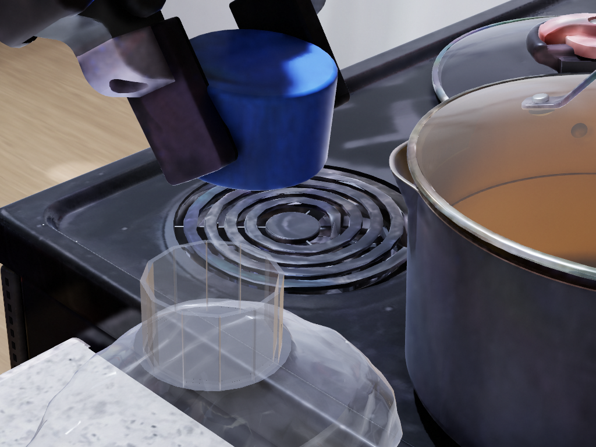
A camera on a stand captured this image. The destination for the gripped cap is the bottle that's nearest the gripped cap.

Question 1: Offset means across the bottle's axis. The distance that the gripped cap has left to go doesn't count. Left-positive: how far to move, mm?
8.9 mm

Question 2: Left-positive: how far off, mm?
-8.9 mm

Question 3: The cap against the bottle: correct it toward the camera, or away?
toward the camera

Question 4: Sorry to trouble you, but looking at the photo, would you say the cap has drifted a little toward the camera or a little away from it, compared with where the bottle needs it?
away

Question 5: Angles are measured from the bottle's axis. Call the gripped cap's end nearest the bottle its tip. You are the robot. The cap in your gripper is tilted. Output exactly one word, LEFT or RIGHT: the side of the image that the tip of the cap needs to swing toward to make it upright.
RIGHT

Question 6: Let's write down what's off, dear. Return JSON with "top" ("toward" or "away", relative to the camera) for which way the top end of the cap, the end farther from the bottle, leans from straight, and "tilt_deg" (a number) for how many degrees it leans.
{"top": "toward", "tilt_deg": 2}

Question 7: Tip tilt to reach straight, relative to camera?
2° toward the camera.
